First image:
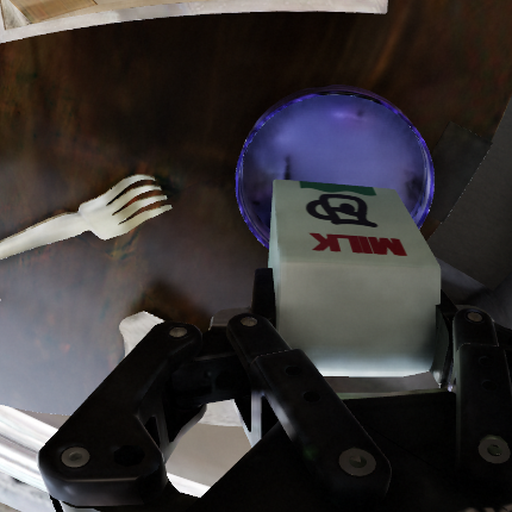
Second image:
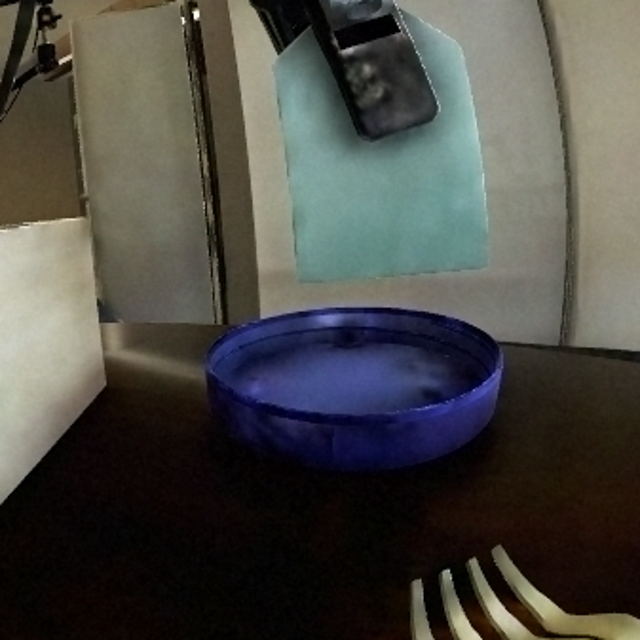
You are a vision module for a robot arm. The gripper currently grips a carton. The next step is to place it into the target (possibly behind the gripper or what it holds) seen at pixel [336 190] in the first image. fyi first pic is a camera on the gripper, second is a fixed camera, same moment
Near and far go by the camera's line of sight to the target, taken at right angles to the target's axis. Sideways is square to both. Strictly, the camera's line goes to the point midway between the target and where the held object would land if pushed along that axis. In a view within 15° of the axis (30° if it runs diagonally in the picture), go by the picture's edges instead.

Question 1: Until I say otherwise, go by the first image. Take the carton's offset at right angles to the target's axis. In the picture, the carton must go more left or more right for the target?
More right
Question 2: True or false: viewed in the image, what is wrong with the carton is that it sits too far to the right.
False
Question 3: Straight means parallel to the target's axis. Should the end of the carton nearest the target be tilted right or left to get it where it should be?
right
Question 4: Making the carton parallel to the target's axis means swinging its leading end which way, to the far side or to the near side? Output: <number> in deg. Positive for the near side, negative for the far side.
+1
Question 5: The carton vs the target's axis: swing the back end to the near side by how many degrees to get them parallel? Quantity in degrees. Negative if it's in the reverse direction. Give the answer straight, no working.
-1
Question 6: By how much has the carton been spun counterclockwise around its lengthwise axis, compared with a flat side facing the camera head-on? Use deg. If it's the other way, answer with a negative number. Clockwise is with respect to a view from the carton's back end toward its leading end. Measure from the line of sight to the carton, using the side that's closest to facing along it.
-19
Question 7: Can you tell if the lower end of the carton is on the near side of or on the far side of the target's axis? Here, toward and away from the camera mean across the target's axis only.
Far side
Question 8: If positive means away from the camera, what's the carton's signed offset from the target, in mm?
+7.3 mm
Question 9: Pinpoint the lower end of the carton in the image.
(329, 235)
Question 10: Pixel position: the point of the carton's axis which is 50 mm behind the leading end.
(345, 314)
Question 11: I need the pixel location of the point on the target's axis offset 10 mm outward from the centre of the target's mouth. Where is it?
(337, 201)
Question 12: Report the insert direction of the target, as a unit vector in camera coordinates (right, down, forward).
[0.09, -0.56, 0.82]
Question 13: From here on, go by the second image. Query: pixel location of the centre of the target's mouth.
(355, 346)
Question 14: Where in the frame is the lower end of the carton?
(383, 265)
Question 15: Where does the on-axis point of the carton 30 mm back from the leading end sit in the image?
(374, 162)
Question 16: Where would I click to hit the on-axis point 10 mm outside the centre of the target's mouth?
(355, 315)
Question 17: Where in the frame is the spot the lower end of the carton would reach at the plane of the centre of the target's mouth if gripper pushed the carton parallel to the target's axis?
(382, 349)
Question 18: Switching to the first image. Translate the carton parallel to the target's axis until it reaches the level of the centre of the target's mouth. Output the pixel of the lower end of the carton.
(326, 205)
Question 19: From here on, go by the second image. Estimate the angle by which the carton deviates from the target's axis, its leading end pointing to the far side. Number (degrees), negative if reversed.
-3
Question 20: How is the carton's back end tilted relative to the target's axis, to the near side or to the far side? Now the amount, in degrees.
Far side, 3°
